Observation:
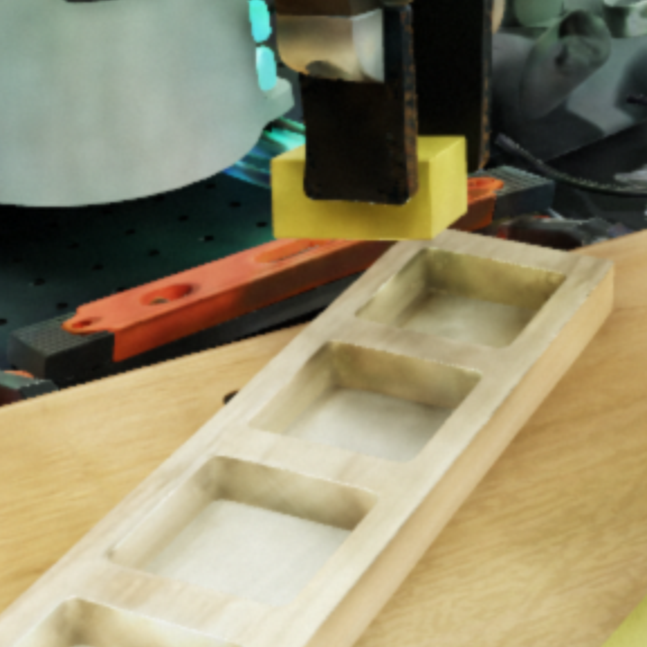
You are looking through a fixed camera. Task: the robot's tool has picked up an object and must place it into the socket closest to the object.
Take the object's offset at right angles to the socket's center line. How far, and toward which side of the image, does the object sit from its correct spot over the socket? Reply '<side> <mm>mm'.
right 2.9mm

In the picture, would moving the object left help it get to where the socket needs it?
Yes

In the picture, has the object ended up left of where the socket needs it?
No

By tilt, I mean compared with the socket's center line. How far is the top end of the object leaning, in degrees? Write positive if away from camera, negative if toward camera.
+13.6°

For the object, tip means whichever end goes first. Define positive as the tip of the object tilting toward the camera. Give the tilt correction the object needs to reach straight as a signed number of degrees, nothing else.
-13.6

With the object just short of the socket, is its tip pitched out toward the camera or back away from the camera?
Out toward the camera
